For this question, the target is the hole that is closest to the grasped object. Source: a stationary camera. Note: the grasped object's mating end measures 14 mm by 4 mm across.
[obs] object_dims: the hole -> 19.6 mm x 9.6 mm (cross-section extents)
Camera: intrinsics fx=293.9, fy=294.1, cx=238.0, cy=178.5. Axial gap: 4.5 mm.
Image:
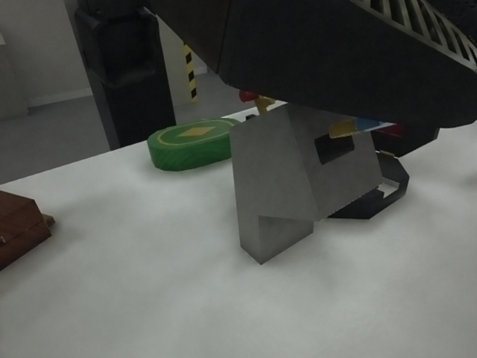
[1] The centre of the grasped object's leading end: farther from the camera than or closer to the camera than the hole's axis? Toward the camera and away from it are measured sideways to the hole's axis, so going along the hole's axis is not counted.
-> closer

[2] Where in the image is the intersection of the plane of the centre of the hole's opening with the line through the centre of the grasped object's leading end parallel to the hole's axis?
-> (325, 134)

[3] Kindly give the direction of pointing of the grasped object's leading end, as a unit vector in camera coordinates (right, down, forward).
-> [-0.49, 0.07, 0.87]

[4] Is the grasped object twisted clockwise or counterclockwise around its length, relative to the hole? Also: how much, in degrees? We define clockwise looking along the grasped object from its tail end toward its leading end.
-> 9.8° clockwise

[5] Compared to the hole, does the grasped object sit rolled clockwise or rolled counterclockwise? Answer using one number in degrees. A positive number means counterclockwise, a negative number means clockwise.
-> -9.8

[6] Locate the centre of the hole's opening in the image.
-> (335, 144)

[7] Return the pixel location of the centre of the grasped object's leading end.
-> (334, 132)
